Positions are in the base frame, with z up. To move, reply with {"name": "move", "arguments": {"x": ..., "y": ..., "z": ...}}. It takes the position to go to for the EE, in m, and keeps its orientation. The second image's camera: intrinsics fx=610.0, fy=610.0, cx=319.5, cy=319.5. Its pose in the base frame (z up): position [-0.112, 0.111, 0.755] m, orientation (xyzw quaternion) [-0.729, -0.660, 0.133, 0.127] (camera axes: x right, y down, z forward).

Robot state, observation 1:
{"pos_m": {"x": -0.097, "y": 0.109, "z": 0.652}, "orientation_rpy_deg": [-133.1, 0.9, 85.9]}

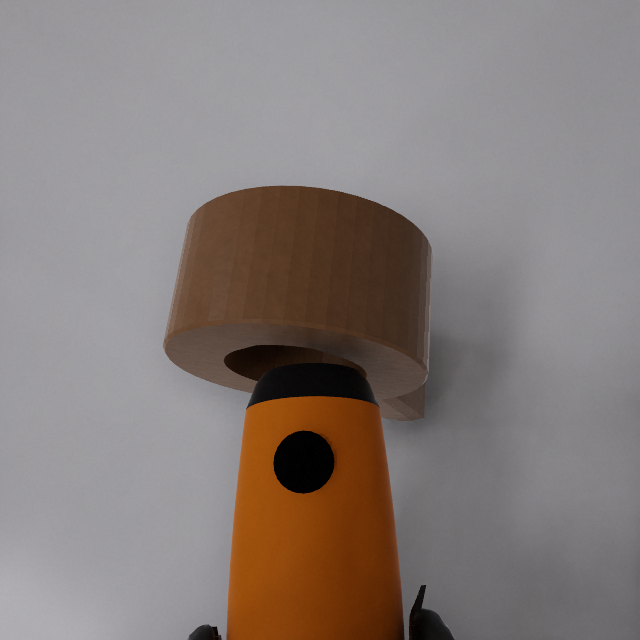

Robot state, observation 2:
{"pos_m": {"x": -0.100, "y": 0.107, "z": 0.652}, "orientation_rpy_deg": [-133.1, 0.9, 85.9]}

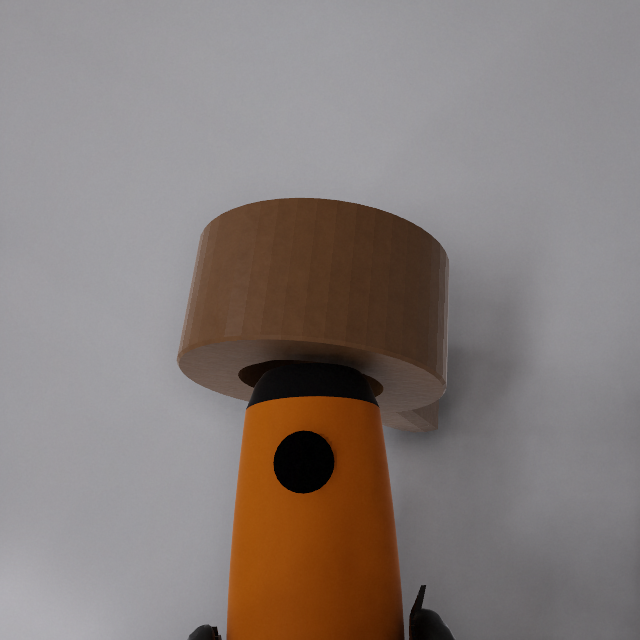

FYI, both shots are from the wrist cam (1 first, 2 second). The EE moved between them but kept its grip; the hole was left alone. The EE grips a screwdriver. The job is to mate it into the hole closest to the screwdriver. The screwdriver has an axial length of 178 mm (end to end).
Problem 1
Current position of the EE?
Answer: {"x": -0.100, "y": 0.107, "z": 0.652}
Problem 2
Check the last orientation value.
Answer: [-133.1, 0.9, 85.9]
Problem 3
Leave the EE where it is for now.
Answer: {"name": "move", "arguments": {"x": -0.100, "y": 0.107, "z": 0.652}}
